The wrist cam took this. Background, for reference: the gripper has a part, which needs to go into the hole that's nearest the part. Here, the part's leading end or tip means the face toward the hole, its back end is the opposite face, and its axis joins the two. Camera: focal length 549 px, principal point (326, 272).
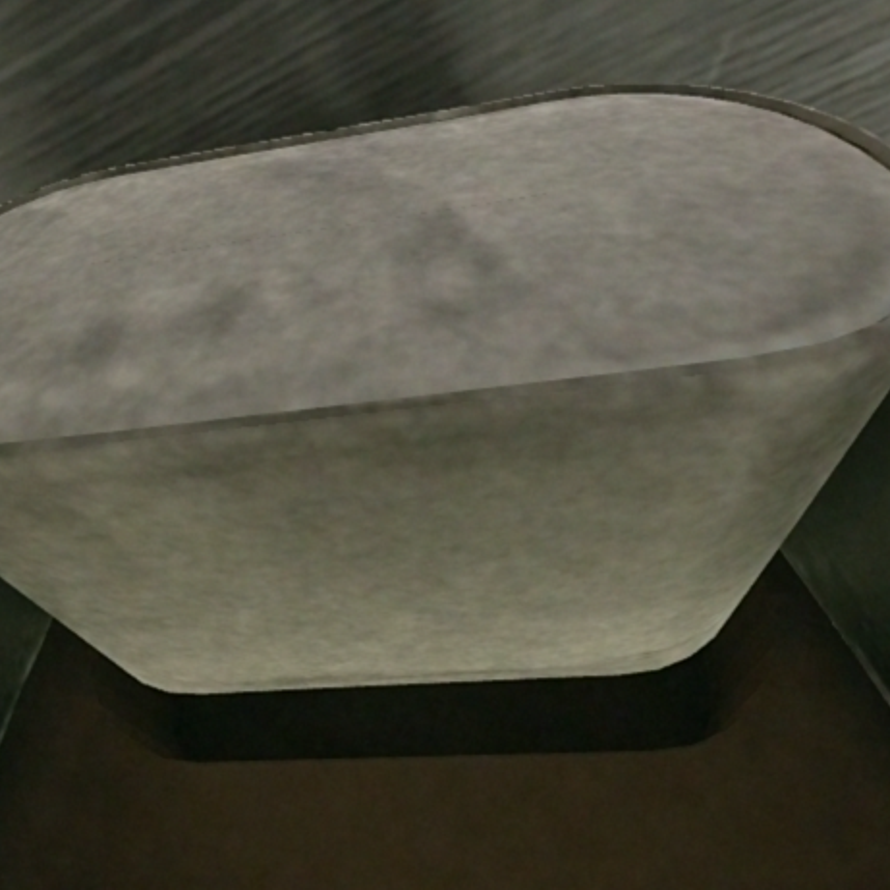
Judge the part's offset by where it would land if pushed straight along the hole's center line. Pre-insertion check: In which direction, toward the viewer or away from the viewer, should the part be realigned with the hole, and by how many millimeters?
Toward the viewer, 3.2 mm
